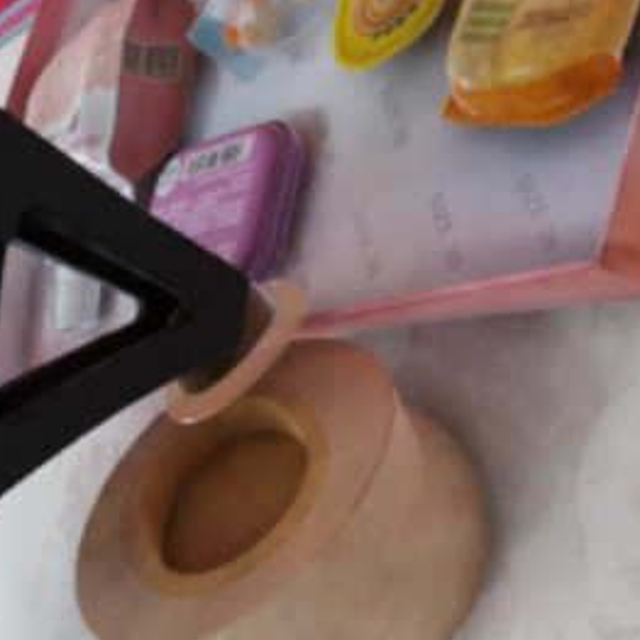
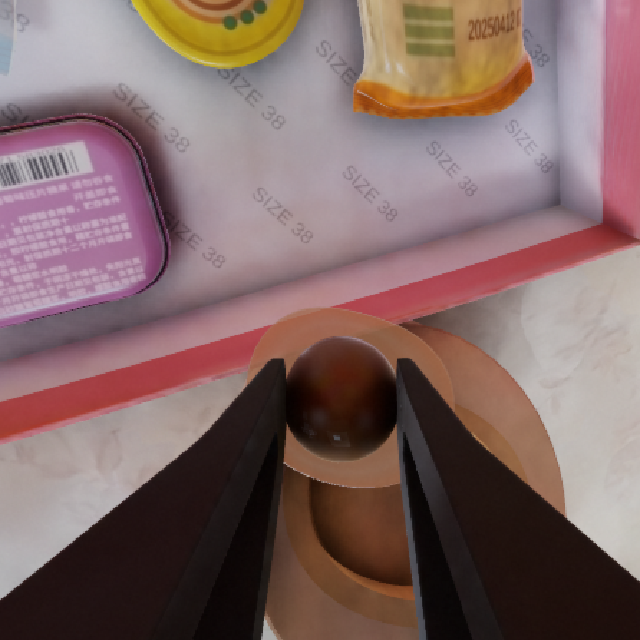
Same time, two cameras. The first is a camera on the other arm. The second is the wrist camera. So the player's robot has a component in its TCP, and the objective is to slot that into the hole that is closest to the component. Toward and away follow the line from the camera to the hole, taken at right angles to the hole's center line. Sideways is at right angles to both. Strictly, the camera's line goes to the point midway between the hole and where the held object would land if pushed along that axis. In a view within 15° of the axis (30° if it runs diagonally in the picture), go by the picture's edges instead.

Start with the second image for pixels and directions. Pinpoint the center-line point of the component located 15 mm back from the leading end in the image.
(349, 394)
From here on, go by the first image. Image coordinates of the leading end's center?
(237, 347)
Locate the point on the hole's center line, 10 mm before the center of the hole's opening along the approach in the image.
(201, 446)
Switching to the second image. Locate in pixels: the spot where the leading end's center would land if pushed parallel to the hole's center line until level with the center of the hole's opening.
(341, 391)
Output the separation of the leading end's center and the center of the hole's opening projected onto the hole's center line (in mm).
10.4 mm
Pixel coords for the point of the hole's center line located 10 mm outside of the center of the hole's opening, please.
(426, 499)
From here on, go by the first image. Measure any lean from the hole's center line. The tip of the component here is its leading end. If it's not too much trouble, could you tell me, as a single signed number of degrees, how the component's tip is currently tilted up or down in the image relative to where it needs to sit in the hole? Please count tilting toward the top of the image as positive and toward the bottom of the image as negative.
+8.9°
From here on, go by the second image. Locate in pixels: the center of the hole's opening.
(412, 492)
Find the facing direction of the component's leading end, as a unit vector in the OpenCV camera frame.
[0.02, 0.29, 0.96]
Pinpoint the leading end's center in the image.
(349, 390)
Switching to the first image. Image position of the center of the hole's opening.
(222, 478)
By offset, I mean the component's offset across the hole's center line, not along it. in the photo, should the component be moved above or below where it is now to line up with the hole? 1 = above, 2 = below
2
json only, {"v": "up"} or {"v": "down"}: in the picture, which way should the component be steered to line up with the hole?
{"v": "down"}
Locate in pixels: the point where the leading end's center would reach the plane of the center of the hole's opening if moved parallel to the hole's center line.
(254, 380)
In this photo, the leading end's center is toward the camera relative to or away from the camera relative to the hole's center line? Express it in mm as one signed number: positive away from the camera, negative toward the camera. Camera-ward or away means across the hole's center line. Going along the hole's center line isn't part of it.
24.0
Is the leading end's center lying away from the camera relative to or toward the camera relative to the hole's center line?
away
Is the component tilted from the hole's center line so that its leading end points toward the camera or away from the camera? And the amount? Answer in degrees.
toward, 9.9 degrees
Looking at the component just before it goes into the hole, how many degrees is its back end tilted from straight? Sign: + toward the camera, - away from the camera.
-9.9°
